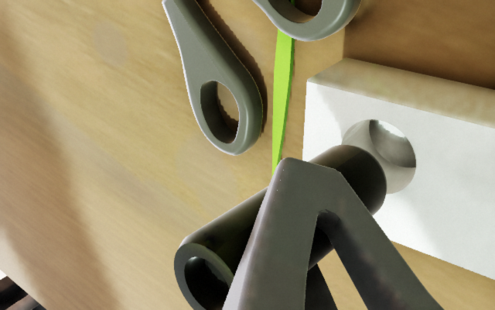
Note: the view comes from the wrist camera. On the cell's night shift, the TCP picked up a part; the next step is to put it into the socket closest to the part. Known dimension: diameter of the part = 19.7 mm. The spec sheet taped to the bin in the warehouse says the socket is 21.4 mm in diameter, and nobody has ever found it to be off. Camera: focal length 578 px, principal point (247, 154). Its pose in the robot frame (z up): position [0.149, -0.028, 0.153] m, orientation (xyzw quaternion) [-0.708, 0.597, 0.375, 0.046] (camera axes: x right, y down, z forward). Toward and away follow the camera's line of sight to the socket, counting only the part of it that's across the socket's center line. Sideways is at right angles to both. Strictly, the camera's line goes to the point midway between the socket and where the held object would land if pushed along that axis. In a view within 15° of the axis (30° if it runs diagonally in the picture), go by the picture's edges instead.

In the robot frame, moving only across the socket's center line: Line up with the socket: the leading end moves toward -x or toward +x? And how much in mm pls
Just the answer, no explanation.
+x, 1 mm
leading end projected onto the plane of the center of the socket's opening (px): (373, 161)
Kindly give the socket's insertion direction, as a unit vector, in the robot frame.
[0.00, 0.00, -1.00]
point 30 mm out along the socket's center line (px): (321, 208)
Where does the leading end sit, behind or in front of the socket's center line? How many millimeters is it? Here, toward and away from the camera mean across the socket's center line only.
behind, 2 mm
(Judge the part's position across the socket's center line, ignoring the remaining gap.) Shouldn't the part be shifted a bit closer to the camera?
Yes
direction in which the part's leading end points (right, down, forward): [0.64, -0.34, 0.69]
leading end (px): (354, 178)
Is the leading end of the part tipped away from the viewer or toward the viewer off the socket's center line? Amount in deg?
toward, 1.0 degrees
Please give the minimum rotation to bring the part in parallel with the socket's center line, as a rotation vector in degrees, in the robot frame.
[4, -1, 0]
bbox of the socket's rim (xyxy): [340, 119, 416, 194]
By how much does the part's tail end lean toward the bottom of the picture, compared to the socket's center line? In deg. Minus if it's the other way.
-3.9
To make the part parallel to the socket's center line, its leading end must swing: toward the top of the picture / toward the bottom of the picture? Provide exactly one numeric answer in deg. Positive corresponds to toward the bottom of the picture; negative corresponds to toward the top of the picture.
-3.9
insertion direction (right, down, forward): [0.59, -0.38, 0.72]
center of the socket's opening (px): (377, 157)
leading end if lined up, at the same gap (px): (357, 175)
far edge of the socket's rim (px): (353, 179)
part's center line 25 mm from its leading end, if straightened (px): (303, 225)
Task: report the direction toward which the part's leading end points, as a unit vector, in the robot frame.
[-0.02, -0.07, -1.00]
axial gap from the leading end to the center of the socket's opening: 11 mm
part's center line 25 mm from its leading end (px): (297, 220)
